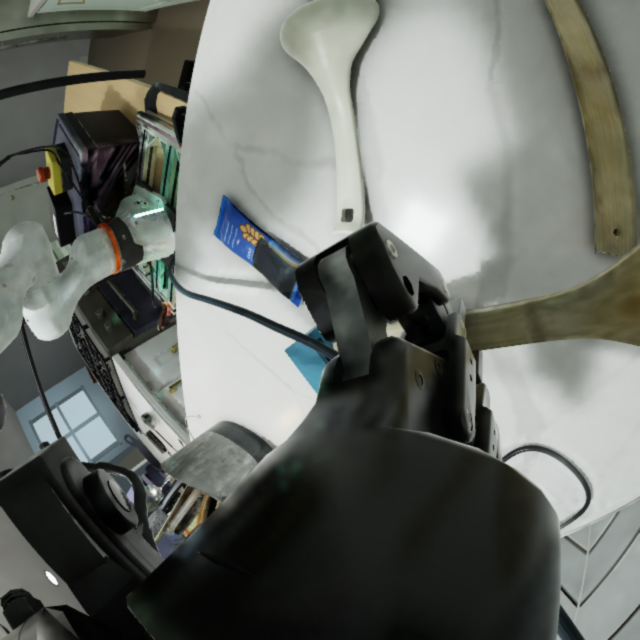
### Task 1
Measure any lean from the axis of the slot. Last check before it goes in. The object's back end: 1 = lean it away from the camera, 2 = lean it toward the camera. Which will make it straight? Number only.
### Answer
1

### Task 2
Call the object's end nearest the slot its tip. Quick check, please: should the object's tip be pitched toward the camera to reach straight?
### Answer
Yes

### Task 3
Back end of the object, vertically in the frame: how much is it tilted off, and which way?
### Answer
12.7°, down
